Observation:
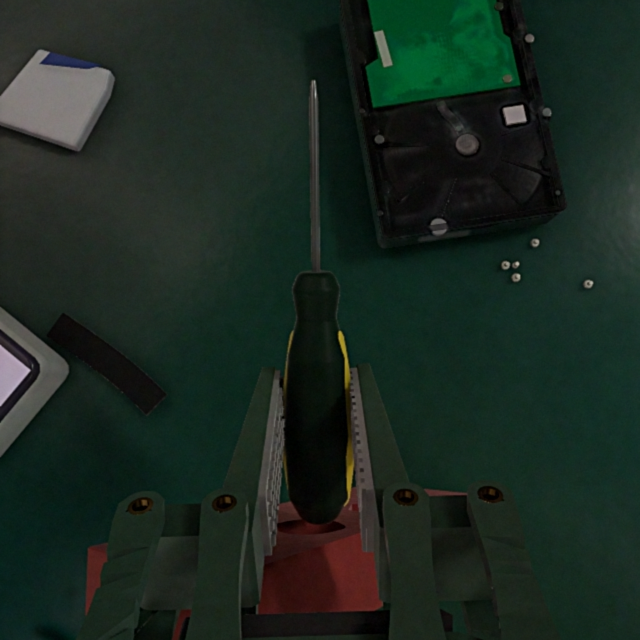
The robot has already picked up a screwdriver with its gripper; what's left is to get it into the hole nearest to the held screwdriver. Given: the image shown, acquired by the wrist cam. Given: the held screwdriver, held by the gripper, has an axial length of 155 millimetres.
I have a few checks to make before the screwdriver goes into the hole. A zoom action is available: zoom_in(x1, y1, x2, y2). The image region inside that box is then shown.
zoom_in(180, 240, 480, 540)
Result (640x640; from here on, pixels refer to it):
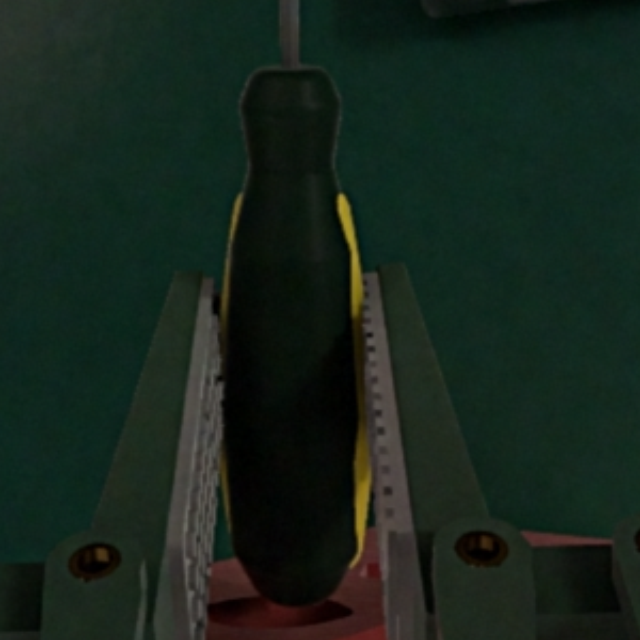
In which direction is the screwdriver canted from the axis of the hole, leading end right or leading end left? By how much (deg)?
0°
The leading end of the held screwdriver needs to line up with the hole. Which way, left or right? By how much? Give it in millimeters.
Left, 4.0 mm
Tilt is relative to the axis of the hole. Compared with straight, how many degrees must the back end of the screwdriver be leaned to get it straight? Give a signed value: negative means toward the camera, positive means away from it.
+18°
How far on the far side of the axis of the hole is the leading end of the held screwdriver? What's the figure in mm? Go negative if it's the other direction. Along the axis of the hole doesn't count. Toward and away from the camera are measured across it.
1.7
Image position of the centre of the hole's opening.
[274, 610]
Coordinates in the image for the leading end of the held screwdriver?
[296, 594]
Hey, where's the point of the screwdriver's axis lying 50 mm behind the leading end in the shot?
[294, 322]
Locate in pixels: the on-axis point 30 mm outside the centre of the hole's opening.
[272, 435]
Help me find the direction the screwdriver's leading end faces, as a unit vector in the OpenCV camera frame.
[0.01, 0.98, 0.19]
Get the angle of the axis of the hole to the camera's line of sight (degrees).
78°
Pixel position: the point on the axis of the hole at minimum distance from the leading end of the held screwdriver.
[274, 596]
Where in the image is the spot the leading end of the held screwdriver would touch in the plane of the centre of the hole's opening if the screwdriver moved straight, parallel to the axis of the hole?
[297, 608]
